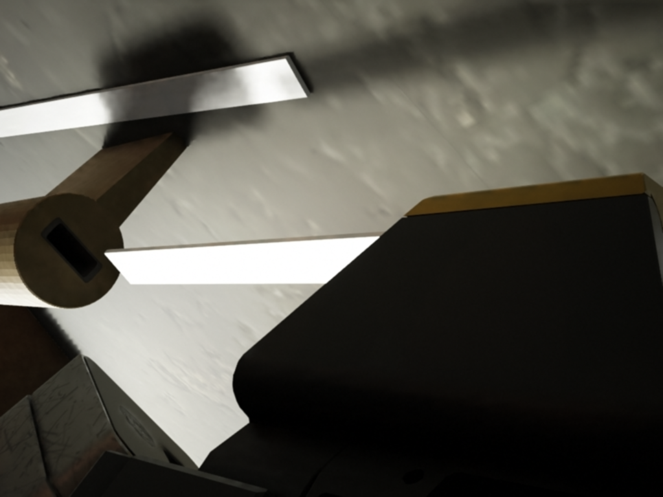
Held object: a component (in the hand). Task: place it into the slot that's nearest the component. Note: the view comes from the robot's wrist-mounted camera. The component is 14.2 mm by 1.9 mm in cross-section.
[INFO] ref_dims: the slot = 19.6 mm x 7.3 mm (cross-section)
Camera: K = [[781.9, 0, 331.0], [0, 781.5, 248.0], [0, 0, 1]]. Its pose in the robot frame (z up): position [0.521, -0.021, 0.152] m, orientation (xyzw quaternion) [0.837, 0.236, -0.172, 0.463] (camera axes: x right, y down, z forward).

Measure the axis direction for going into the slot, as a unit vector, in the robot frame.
[-0.61, -0.79, 0.00]
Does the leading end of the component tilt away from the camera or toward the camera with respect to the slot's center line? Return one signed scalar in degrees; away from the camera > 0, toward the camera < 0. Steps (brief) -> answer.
Leading end at (119, 266)
50 mm back along its center line: (211, 263)
If it were straight, that would be at (208, 265)
The difference has a component of 2.4 px away from the camera
At about 2.97 px/mm, that's 2.4 / 2.97 = 0.8 mm
Its tail end leans asin(0.8 / 50) = 1° that way, so its leading end points toward the camera
So: -1
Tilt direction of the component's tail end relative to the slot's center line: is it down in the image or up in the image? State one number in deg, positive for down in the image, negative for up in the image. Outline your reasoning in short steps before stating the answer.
Leading end at (119, 266)
50 mm back along its center line: (211, 263)
If it were straight, that would be at (208, 265)
The difference has a component of 1.4 px up in the image
At about 3.57 px/mm, that's 1.4 / 3.57 = 0.4 mm
Its tail end leans asin(0.4 / 50) = 0° that way
So: 0
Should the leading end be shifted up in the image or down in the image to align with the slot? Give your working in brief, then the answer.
Leading end at (119, 266), slot at (72, 250)
Gap along the axis ≈ 21.0 mm
Pushed straight in, it lands at (89, 267)
Its miss has a component of 17.5 px down in the image
Scale that way ≈ 2.92 px/mm
Offset = 17.5 / 2.92 = 6.0 mm
So: up
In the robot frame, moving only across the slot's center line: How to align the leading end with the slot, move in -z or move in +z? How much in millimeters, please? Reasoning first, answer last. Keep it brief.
Move down in the image ≈ -6.0 mm, along [0.58, -0.45, 0.68]
Move away from the camera ≈ -5.9 mm, along [0.54, -0.41, -0.74]
z: -6.0 × 0.68 + -5.9 × -0.74 = 0.3 mm
So: +z, 0.3 mm
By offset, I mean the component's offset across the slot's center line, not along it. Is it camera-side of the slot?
No.
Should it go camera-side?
Yes.
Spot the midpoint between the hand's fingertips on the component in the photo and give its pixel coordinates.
(651, 242)
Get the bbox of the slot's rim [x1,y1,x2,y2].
[45, 221, 98, 278]
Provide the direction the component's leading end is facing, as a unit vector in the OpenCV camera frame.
[-0.70, 0.03, 0.71]
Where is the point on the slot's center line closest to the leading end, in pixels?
(102, 249)
